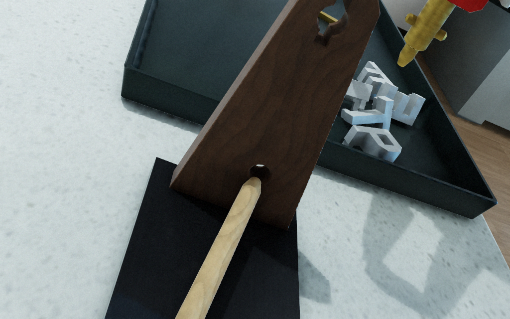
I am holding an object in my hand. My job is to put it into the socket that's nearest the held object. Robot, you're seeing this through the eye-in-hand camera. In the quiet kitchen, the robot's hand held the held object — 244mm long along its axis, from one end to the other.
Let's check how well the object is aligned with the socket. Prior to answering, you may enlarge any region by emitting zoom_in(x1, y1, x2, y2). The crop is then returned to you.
zoom_in(220, 130, 320, 230)
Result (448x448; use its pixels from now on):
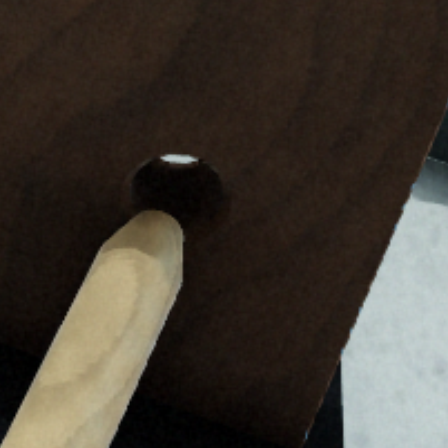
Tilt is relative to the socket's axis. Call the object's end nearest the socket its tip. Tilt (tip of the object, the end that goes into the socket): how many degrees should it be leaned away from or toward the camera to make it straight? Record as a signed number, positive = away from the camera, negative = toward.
-3°
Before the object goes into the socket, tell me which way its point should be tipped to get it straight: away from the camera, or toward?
Toward
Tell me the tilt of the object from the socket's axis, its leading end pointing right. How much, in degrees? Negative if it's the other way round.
+13
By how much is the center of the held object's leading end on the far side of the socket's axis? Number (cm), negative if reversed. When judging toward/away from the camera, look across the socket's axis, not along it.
+0.26
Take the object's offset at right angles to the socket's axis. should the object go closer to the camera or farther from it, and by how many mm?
closer to the camera, 2.6 mm
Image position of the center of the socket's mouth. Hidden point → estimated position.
(176, 197)
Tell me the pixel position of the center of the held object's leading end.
(156, 232)
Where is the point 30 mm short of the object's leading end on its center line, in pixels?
(59, 437)
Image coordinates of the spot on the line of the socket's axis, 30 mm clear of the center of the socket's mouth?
(164, 425)
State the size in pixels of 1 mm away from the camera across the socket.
8.6
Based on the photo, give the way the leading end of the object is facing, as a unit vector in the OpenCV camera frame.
[0.27, -0.52, 0.81]
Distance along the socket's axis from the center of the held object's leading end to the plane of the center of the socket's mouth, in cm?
0.20 cm
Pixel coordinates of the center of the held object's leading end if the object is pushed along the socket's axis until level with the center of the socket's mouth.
(157, 219)
